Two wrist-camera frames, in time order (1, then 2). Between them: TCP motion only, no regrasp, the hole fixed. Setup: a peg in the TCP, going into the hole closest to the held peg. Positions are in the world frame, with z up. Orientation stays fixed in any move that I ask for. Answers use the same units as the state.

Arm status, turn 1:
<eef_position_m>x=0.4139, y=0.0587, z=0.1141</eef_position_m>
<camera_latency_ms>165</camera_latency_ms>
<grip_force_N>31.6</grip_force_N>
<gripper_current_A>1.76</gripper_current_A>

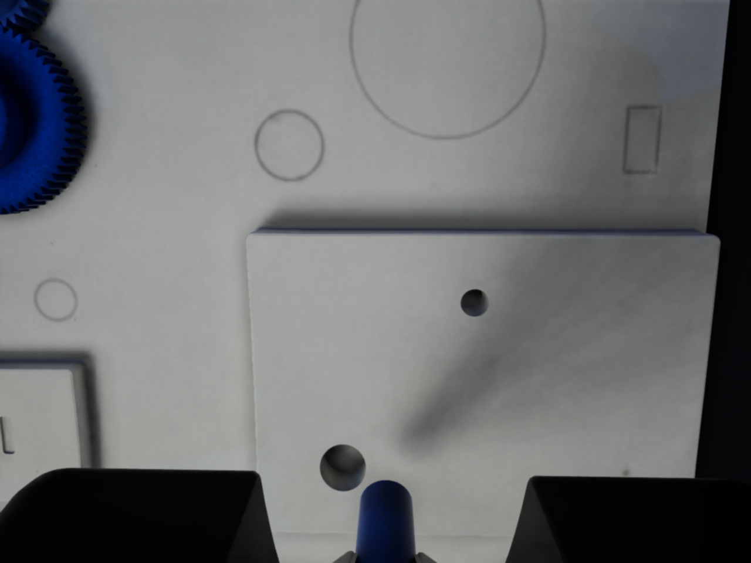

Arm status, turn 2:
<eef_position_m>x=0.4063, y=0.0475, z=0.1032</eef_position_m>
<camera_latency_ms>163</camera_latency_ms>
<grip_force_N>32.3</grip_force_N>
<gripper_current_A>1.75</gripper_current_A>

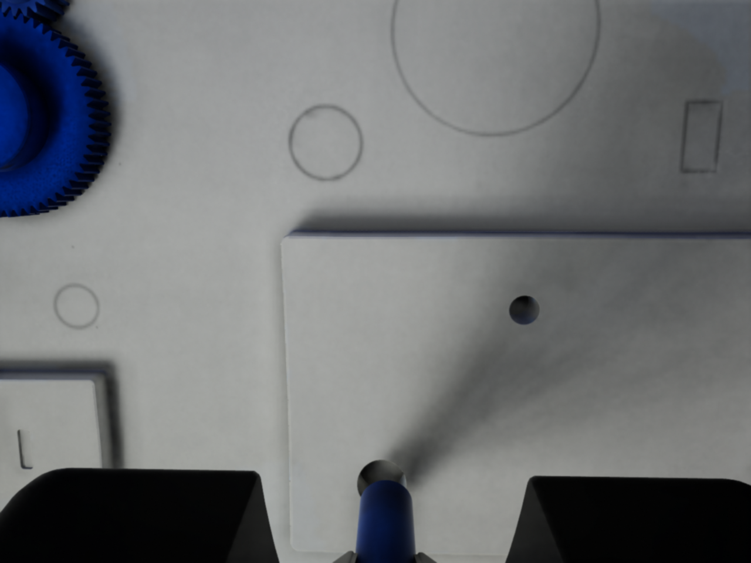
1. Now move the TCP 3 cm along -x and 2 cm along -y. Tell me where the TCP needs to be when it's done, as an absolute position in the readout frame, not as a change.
x=0.3763, y=0.0275, z=0.1032

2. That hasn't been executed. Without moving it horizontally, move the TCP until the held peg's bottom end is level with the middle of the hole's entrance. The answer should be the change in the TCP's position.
x=0.0000, y=0.0000, z=-0.0102

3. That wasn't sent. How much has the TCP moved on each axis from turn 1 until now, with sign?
x=-0.0076, y=-0.0112, z=-0.0109

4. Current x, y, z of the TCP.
x=0.4063, y=0.0475, z=0.1032
